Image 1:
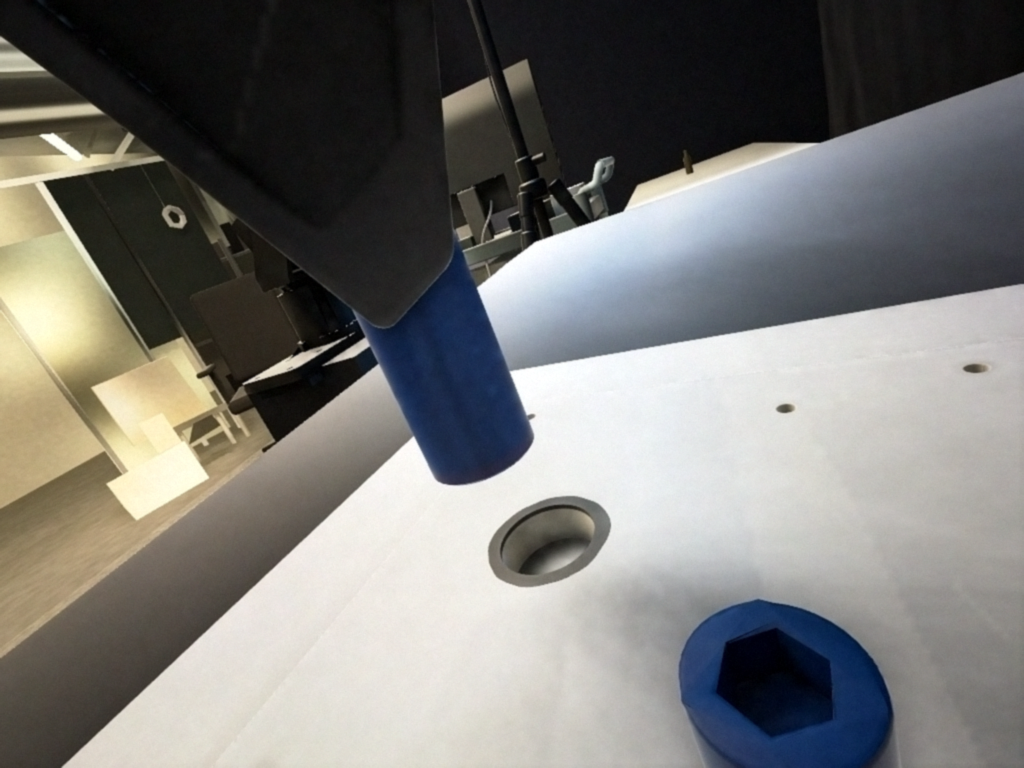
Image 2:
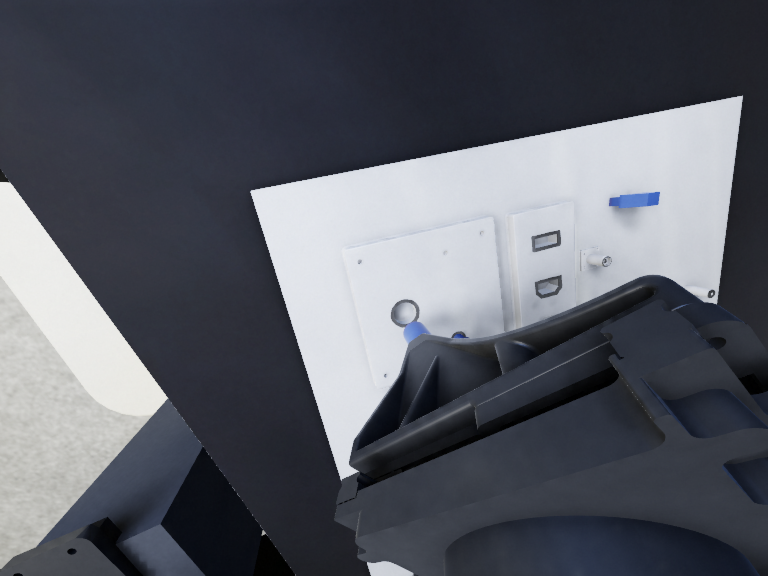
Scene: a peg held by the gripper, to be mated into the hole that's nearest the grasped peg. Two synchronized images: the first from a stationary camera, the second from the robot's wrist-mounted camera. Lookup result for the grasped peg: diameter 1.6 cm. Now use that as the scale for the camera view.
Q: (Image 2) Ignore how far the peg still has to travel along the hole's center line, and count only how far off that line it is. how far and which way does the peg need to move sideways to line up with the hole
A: 1 mm left
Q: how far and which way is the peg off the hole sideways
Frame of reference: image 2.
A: 1 mm right
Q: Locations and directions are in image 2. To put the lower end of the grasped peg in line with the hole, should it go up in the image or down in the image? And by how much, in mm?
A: 6 mm up
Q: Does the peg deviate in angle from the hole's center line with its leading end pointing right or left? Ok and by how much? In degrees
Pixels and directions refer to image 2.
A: 1° right
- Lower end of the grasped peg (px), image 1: (484, 454)
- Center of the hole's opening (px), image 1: (546, 536)
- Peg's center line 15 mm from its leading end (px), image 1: (444, 364)
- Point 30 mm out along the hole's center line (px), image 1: (483, 384)
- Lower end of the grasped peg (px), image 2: (414, 332)
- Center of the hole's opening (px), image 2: (405, 313)
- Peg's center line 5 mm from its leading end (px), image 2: (416, 335)
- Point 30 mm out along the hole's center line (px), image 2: (417, 329)
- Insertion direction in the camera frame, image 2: [-0.18, -0.24, 0.95]
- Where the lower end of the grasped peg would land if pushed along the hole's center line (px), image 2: (406, 321)
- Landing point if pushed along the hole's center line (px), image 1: (532, 563)
